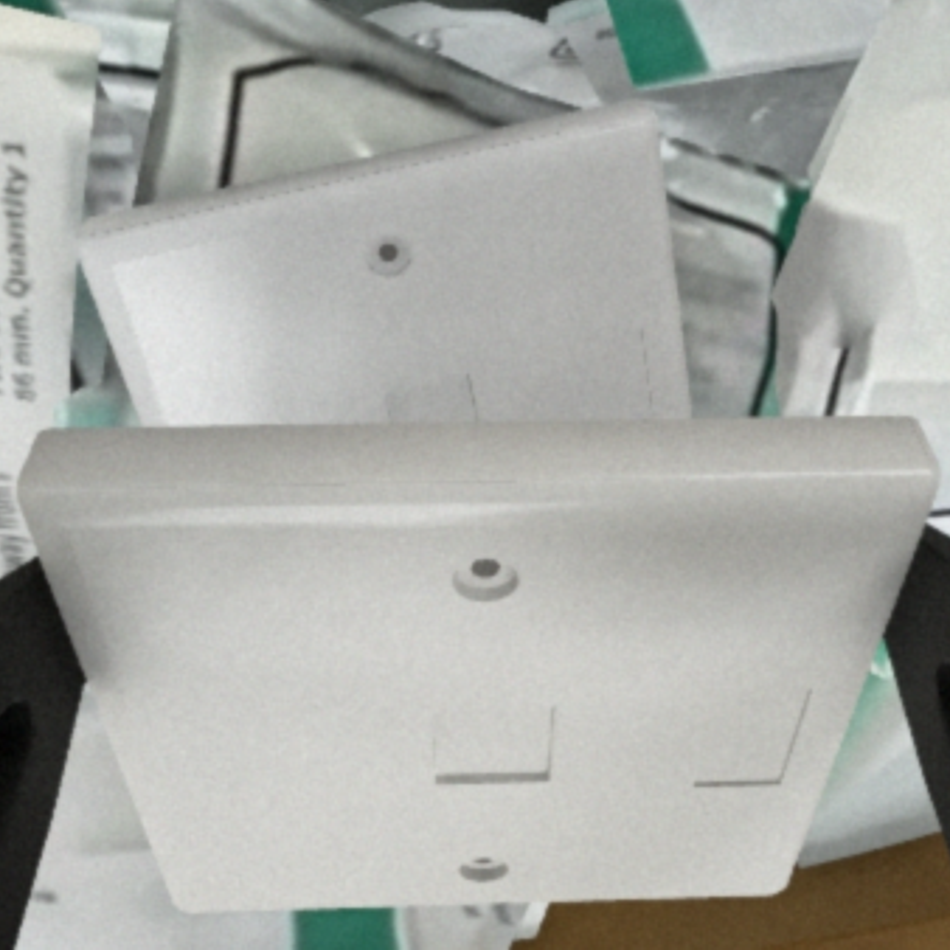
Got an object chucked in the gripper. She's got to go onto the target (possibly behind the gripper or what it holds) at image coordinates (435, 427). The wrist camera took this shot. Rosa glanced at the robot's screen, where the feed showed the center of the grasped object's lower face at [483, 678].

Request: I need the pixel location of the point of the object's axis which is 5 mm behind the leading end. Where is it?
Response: [483, 715]
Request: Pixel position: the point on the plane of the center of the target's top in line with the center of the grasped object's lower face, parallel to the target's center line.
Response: [441, 469]
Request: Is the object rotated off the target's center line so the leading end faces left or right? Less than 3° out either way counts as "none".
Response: Right
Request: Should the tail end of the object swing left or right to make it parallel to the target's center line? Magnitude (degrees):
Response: 9° right
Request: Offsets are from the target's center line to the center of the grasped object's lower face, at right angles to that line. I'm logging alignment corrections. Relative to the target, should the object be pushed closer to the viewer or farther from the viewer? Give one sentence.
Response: It should be pushed closer to the viewer.
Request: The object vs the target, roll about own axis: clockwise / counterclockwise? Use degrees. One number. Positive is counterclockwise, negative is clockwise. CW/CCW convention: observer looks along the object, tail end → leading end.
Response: -10
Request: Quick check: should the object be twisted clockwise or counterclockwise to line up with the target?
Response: counterclockwise
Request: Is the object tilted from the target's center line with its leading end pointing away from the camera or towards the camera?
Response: Towards
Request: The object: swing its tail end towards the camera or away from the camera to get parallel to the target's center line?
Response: Towards
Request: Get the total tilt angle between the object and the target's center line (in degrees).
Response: 16
